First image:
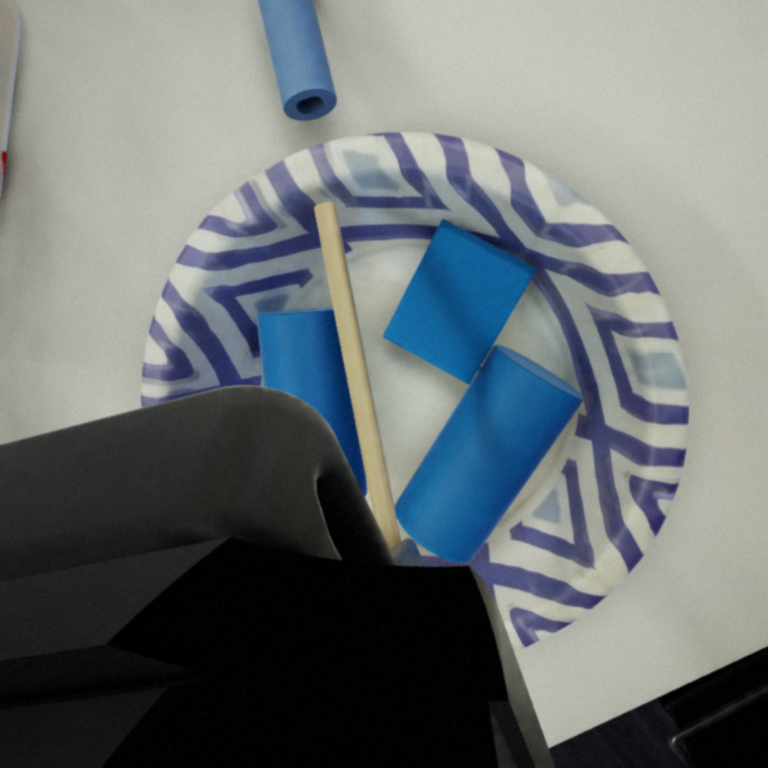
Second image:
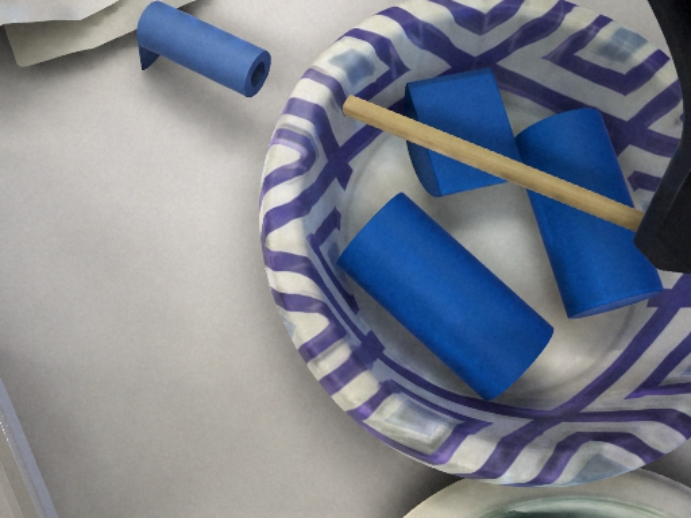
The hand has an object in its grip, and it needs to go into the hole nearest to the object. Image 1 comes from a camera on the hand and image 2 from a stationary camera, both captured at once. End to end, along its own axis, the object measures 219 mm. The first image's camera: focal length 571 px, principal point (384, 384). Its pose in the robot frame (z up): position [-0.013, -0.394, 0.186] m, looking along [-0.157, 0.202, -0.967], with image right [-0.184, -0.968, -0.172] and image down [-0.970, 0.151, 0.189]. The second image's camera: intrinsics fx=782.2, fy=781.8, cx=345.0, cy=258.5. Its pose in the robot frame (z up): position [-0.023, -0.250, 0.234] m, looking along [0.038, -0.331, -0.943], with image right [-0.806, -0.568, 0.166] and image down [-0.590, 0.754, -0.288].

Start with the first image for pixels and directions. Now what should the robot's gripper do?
Tilt the object's tail end 2° right and 6° farther from the camera, pivoting on its leading end. Move the object 2.5 mm right and 7.1 mm farther from the camera. Then guide it straight in.
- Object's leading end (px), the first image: (324, 206)
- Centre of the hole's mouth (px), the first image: (310, 105)
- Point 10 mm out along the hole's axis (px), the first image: (318, 140)
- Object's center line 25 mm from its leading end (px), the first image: (342, 298)
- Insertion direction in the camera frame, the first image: [-0.23, -0.97, 0.06]
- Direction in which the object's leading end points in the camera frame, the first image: [-0.19, -0.97, 0.17]
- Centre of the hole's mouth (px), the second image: (258, 74)
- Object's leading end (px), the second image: (347, 104)
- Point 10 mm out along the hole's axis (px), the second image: (286, 88)
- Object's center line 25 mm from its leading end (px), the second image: (425, 136)
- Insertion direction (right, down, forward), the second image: [-0.87, -0.45, 0.20]
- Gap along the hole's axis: 31.1 mm
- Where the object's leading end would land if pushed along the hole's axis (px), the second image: (253, 60)
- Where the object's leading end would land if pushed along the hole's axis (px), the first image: (297, 92)
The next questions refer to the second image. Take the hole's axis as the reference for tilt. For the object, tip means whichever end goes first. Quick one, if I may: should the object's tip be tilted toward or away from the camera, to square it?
Toward
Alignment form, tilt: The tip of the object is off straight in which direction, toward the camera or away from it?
The tip is off straight by 6° away from the camera.
